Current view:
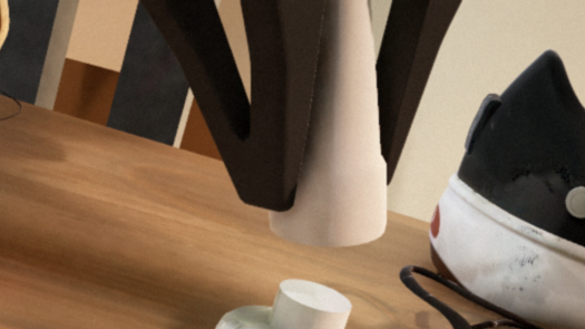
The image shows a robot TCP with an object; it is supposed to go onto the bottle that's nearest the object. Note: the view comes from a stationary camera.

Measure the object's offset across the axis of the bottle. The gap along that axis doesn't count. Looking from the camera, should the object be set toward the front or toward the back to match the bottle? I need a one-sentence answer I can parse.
It should be set toward the front.

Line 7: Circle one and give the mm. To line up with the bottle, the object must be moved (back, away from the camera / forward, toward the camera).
Forward, toward the camera, 1.6 mm

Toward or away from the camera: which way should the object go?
Toward the camera

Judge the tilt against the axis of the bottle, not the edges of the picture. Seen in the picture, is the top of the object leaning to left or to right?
left

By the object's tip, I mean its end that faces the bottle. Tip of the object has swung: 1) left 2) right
2

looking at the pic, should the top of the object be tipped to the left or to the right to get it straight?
right

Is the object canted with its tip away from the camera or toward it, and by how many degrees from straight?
Tip away from the camera, 3.6°

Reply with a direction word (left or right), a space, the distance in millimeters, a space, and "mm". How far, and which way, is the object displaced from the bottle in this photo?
left 2.2 mm

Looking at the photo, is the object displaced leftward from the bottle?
Yes

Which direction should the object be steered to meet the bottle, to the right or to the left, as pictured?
It should be steered to the right.
